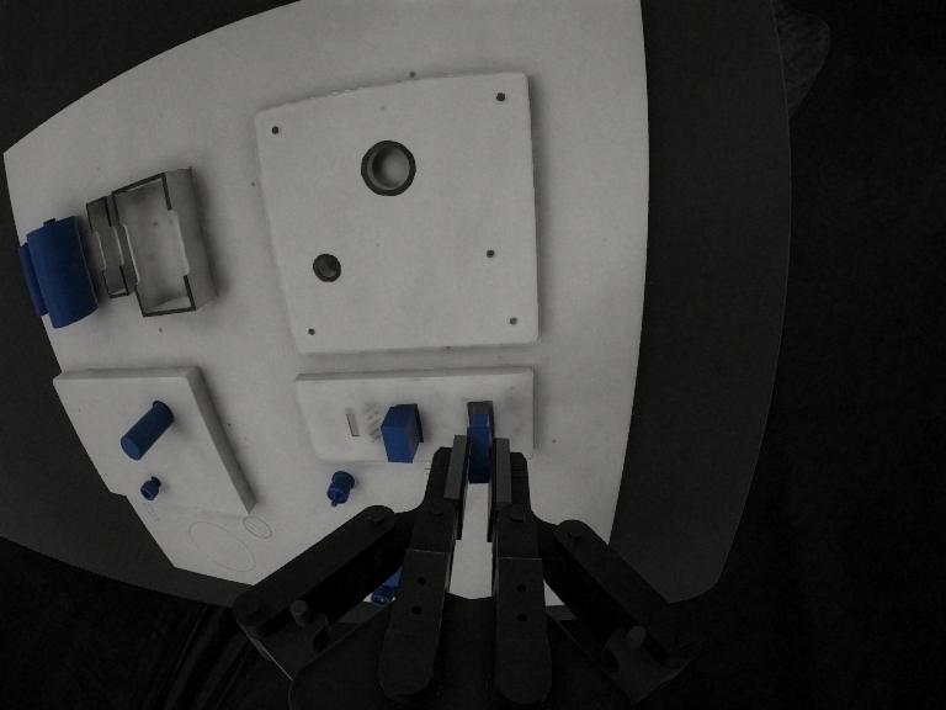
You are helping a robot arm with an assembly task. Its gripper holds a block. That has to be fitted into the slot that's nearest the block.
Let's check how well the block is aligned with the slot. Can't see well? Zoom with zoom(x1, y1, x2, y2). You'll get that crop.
zoom(410, 350, 580, 520)
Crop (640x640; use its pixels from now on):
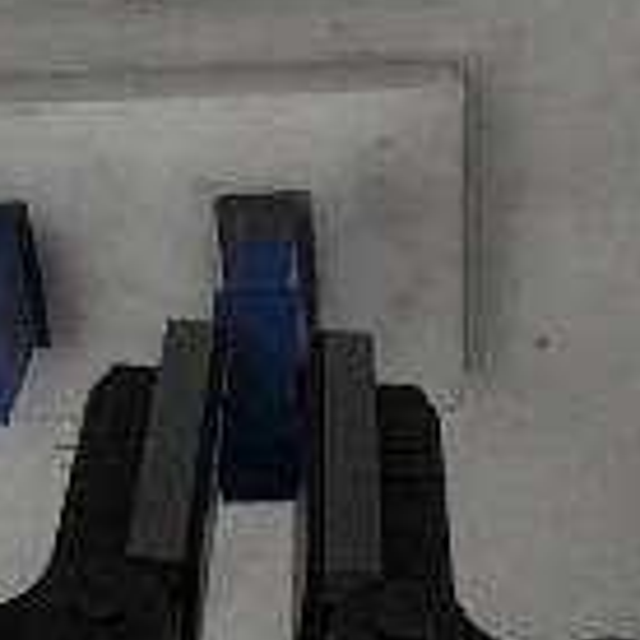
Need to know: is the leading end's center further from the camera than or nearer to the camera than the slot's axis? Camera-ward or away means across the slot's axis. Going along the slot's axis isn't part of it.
Nearer
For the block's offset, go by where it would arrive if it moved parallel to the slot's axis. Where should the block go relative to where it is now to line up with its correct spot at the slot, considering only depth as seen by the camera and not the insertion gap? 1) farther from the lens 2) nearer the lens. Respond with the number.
1
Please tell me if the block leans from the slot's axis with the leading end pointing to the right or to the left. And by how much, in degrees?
Right, 0.5°
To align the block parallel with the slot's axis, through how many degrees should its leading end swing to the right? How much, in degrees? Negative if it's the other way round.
-0.5
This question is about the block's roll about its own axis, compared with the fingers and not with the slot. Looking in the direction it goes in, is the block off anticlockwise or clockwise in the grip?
anticlockwise
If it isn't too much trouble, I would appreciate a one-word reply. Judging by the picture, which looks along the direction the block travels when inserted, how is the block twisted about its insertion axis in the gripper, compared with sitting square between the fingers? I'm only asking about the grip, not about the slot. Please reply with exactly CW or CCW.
CCW
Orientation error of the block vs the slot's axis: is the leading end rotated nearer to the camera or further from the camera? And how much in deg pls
Nearer, 5.0°
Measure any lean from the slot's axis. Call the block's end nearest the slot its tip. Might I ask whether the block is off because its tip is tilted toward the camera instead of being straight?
Yes
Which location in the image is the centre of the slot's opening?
x=269, y=272
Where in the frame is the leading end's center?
x=272, y=300
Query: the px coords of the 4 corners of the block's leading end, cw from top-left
x=236, y=240, x=292, y=238, x=306, y=357, x=253, y=358
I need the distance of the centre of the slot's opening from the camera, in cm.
21.0 cm
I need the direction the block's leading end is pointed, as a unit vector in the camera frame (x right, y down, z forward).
[0.07, -0.53, 0.84]
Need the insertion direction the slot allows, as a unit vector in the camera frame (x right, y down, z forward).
[0.06, -0.46, 0.89]
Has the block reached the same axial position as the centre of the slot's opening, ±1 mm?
No
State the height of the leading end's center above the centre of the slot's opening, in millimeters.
17.1 mm
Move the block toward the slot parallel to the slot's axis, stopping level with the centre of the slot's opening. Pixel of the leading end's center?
x=277, y=217
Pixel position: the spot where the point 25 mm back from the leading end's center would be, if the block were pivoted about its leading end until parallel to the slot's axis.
x=262, y=445
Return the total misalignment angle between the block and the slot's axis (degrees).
5.1°
